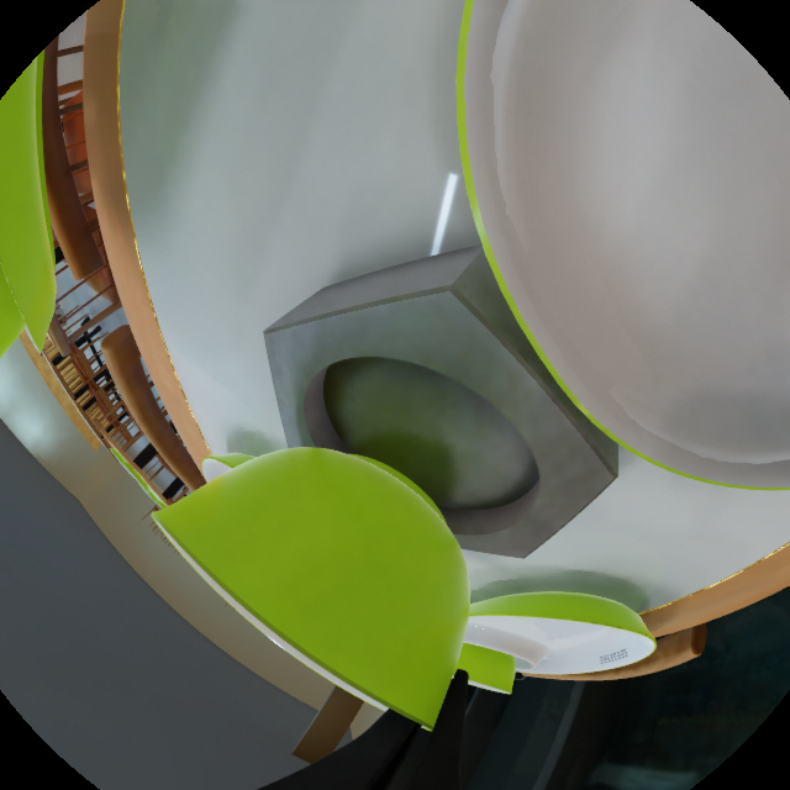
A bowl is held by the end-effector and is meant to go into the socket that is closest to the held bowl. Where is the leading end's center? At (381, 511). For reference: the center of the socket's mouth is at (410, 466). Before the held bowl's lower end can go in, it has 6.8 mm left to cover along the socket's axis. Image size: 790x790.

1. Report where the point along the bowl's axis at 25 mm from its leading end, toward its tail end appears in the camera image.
(346, 557)

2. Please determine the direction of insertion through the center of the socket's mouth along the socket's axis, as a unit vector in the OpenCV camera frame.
[0.43, -0.61, 0.66]

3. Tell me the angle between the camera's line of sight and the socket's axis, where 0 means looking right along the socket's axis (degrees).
58

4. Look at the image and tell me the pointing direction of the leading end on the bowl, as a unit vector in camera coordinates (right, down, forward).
[0.49, -0.50, 0.71]

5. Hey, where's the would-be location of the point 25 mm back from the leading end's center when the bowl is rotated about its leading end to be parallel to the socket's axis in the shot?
(350, 562)

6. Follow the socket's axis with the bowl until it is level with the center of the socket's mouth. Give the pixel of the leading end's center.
(388, 498)

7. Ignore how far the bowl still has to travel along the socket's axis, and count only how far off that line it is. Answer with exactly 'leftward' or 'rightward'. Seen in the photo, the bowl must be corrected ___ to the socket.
rightward

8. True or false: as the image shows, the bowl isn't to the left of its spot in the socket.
False

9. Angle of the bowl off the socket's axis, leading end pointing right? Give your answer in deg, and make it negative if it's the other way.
+6

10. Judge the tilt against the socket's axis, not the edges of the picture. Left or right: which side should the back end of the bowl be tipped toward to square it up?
Right

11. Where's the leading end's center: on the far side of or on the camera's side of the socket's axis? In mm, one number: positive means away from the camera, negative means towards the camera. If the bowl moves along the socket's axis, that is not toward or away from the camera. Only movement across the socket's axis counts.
+30.9

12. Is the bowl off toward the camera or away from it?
away

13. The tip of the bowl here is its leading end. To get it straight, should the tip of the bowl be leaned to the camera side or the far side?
Lean it 6° to the camera side.

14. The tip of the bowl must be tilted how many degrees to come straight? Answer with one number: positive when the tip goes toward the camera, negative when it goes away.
+6°
